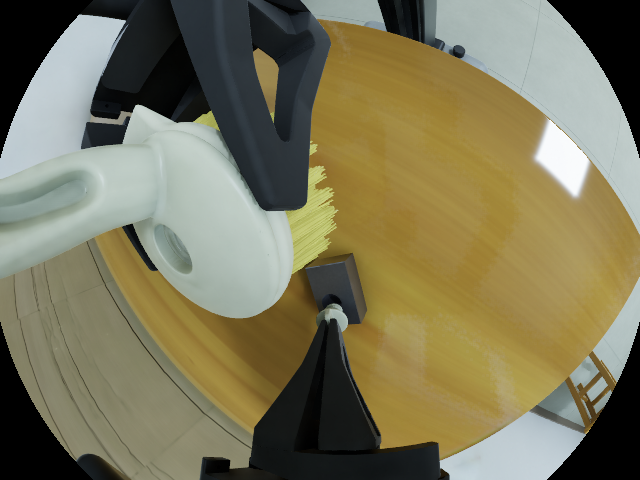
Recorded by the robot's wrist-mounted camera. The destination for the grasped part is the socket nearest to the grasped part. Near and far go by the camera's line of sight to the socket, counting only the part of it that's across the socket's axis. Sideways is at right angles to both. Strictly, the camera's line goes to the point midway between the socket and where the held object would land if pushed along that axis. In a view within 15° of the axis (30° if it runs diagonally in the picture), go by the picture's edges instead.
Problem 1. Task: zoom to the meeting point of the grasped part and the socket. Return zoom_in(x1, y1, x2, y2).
zoom_in(290, 260, 390, 360)
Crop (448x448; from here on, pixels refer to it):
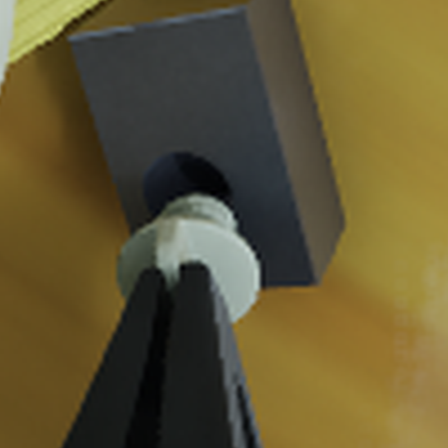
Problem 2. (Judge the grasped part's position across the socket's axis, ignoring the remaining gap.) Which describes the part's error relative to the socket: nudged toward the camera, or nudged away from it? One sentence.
It's nudged away from the camera.
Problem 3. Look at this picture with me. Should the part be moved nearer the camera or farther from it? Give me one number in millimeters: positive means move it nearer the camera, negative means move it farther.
+1.7 mm
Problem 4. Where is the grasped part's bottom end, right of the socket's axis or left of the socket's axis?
Right
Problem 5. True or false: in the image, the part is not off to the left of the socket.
True
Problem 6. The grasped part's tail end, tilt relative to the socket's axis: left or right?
Right
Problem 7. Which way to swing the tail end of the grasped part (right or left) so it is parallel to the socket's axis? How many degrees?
Left, 13.4°
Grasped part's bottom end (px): [198, 221]
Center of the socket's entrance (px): [186, 195]
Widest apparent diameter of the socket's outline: 96 px
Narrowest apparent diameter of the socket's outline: 78 px
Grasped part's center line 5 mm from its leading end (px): [195, 239]
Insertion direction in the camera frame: [0.39, -0.22, 0.89]
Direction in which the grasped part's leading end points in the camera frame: [0.14, -0.26, 0.96]
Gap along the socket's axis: 1.6 mm
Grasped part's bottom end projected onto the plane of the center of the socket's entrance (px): [201, 216]
